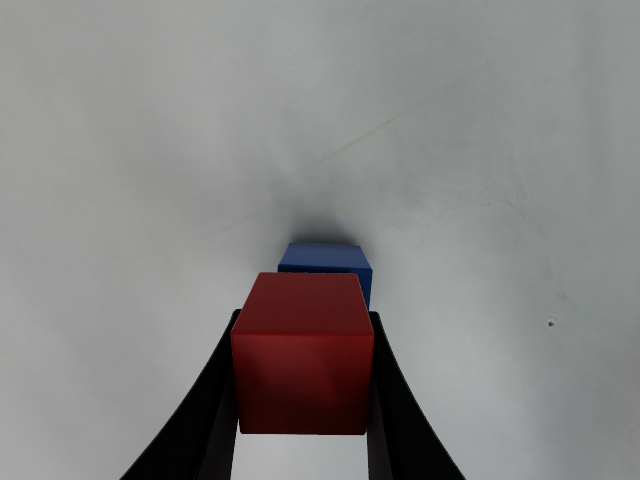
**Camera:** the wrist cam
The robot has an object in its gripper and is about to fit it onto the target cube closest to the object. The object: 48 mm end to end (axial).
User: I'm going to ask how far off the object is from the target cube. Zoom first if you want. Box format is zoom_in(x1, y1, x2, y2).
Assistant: zoom_in(220, 220, 420, 420)
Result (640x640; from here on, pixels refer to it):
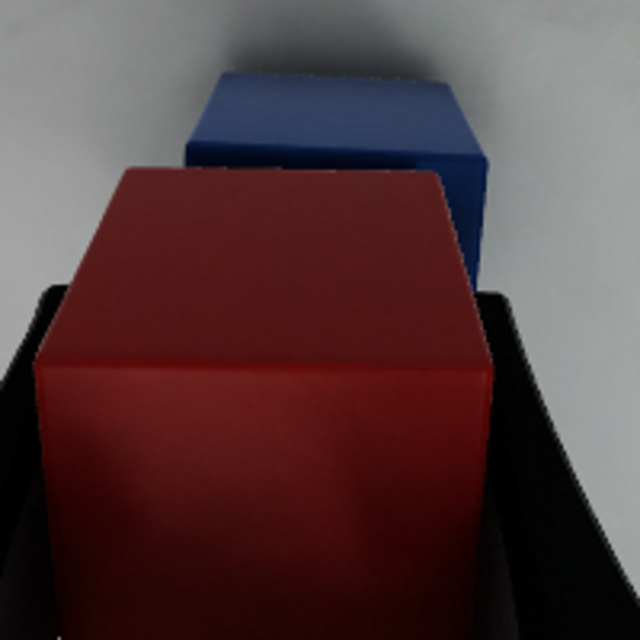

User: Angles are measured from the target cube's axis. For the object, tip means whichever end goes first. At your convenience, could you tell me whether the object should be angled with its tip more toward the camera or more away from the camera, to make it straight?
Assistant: Away

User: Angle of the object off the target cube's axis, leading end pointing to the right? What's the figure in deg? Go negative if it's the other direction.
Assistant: -1

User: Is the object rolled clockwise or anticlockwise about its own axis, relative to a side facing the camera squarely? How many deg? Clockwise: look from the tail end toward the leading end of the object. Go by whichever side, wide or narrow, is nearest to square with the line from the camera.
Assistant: anticlockwise, 3°

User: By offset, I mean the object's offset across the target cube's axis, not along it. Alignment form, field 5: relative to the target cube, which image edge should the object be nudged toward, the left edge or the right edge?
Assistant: Right edge

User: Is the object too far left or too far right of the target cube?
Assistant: left

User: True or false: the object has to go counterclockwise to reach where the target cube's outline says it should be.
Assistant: False.

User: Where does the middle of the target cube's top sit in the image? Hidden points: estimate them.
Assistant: (329, 291)

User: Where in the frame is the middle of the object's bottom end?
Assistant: (281, 297)

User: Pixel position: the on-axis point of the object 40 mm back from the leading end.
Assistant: (268, 483)

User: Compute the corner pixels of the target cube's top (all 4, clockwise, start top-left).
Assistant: (182, 142), (491, 157), (466, 429), (178, 415)

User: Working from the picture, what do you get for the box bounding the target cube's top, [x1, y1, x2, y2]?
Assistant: [178, 142, 491, 429]

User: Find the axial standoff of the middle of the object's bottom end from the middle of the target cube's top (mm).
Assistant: 3.5 mm

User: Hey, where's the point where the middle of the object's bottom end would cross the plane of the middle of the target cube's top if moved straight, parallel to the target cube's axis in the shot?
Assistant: (282, 287)
